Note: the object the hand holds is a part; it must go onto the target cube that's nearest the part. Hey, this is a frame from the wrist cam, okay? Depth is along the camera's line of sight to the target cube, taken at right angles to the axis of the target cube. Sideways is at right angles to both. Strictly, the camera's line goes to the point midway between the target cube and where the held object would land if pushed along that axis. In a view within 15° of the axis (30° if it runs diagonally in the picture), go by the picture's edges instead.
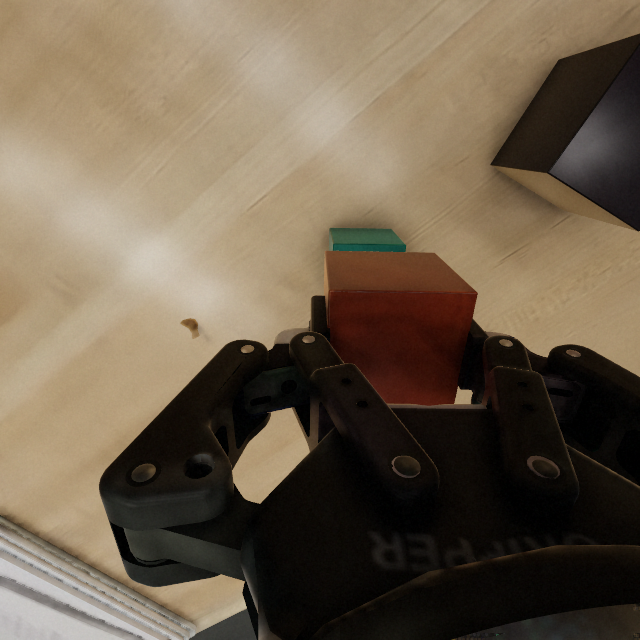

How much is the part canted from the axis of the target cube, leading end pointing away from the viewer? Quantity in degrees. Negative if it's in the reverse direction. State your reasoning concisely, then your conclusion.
Leading end at [375, 302]
30 mm back along its center line: [386, 331]
If it were straight, that would be at [386, 331]
The difference has a component of 0.4 px toward the viewer
At about 2.16 px/mm, that's 0.4 / 2.16 = 0.2 mm
Its tail end leans asin(0.2 / 30) = 0° that way
Answer: 0

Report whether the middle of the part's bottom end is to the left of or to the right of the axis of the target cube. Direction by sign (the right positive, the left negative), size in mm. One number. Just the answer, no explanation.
-0.7

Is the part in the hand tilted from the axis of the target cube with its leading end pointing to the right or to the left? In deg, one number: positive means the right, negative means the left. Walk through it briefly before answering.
Leading end at [375, 302]
30 mm back along its center line: [386, 331]
If it were straight, that would be at [386, 331]
The difference has a component of 0.5 px to the left
At about 2.5 px/mm, that's 0.5 / 2.5 = 0.2 mm
Its tail end leans asin(0.2 / 30) = 0° that way
Answer: 0

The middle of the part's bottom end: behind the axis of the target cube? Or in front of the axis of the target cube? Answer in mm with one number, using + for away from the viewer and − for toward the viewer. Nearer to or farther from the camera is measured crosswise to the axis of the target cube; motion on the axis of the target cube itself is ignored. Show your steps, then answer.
Leading end at [375, 302], target cube at [367, 279]
Gap along the axis ≈ 58.9 mm
Pushed straight on, it lands at [360, 265]
Its miss has a component of 15.7 px toward the viewer
Scale that way ≈ 1.52 px/mm
Offset = 15.7 / 1.52 = 10.3 mm
Answer: -10.3
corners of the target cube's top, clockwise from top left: [333, 243], [407, 244], [399, 312], [330, 311]
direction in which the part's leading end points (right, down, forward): [-0.01, -0.43, 0.90]
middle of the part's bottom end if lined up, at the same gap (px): [383, 320]
